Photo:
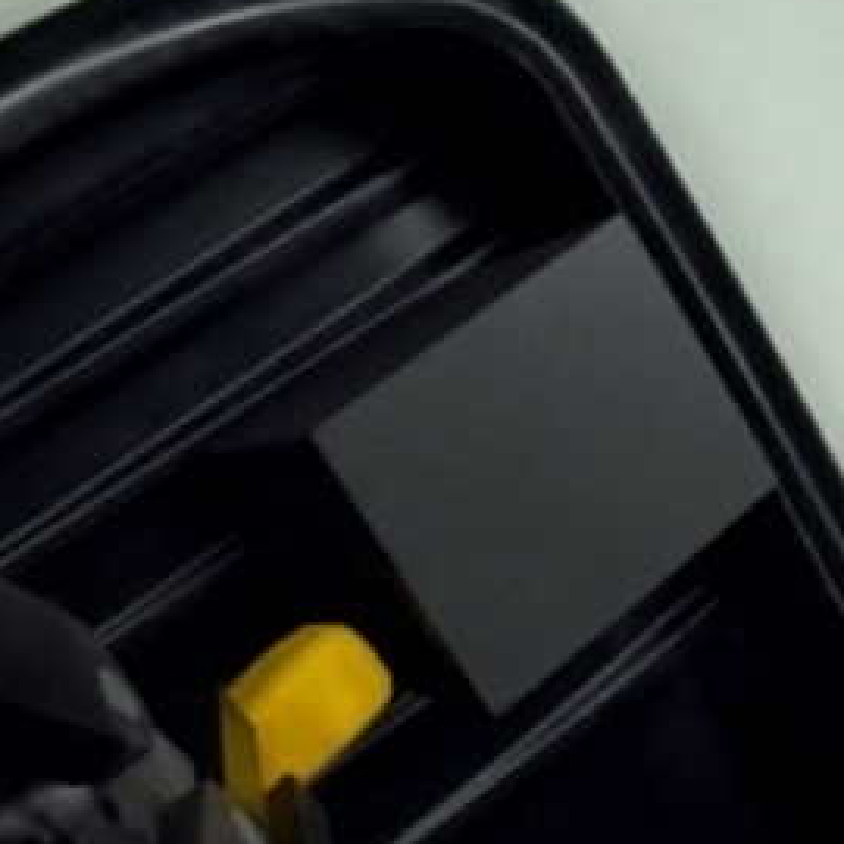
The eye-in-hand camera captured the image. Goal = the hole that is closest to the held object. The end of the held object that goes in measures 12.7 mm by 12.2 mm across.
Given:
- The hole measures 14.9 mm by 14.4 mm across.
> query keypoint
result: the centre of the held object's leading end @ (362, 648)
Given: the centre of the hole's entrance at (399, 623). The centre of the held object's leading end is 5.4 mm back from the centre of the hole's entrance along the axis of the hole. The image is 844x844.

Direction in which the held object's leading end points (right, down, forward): [0.72, -0.63, 0.30]
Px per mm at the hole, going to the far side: 2.2
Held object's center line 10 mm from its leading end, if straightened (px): (296, 698)
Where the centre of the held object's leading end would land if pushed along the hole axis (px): (398, 621)

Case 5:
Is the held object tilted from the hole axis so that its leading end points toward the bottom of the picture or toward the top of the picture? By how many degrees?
6 degrees up

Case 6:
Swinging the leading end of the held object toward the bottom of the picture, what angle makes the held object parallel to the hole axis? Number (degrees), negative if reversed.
6

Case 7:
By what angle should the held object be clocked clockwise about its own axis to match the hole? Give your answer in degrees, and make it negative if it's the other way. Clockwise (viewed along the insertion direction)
0

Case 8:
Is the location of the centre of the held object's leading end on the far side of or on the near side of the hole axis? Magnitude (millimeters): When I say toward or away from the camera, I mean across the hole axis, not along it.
0.2 mm to the far side
